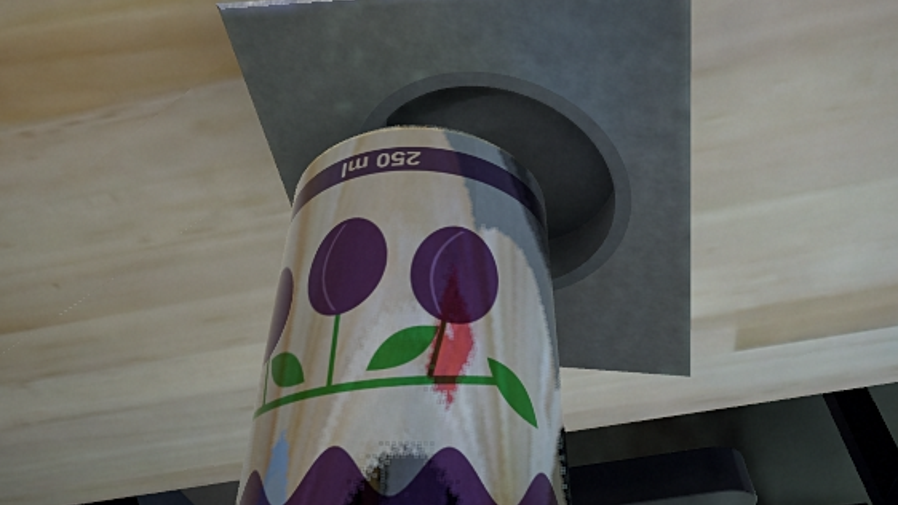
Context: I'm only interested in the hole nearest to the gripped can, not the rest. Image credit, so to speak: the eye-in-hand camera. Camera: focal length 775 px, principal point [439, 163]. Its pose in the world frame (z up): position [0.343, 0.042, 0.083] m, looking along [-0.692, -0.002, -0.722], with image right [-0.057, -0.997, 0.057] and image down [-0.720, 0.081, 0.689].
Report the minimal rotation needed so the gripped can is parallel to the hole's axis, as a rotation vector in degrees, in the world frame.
[-12, 11, -2]
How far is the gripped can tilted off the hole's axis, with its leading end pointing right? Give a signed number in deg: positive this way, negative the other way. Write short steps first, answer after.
Leading end at [420, 195]
50 mm back along its center line: [409, 416]
If it were straight, that would be at [343, 380]
The difference has a component of 75.1 px right
At about 5.86 px/mm, that's 75.1 / 5.86 = 12.8 mm
Its tail end leans asin(12.8 / 50) = 15° that way, so its leading end points left
Final answer: -15
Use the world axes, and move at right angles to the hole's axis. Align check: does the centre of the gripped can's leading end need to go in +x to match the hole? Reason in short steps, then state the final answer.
Move right ≈ 13.6 mm, along [-0.28, -0.91, 0.31]
Move away from the camera ≈ -0.5 mm, along [-0.95, 0.30, 0.03]
x: 13.6 × -0.28 + -0.5 × -0.95 = -3.3 mm
Final answer: no
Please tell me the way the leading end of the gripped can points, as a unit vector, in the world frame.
[0.07, -0.08, -0.99]
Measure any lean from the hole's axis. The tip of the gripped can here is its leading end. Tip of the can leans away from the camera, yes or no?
No
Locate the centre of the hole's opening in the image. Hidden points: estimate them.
[486, 195]
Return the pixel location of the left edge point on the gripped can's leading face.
[313, 179]
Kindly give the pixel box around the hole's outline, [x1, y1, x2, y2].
[365, 86, 615, 286]
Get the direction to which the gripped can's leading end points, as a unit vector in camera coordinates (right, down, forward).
[0.02, -0.74, 0.67]
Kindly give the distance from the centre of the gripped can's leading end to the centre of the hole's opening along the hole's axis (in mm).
7.1 mm
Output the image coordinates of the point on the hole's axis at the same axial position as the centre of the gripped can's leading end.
[479, 215]
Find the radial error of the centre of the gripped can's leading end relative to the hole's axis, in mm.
13.6 mm
